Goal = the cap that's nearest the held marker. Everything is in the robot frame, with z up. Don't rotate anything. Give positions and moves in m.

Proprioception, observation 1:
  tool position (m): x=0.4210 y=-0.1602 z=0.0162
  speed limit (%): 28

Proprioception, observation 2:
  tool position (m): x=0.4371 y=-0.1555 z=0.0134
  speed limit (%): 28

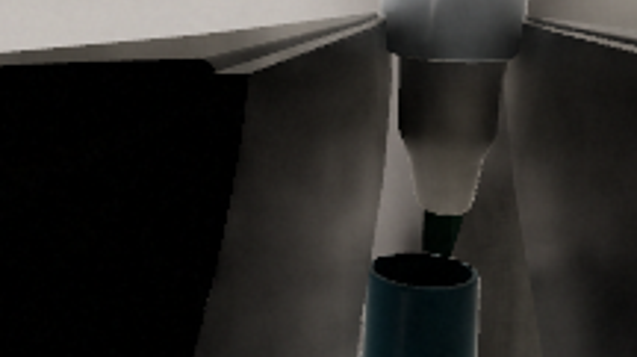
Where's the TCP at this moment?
x=0.4371 y=-0.1555 z=0.0134
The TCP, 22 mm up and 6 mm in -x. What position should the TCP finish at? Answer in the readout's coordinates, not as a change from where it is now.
x=0.4311 y=-0.1555 z=0.0354
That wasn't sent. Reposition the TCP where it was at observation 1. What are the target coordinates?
x=0.4210 y=-0.1602 z=0.0162
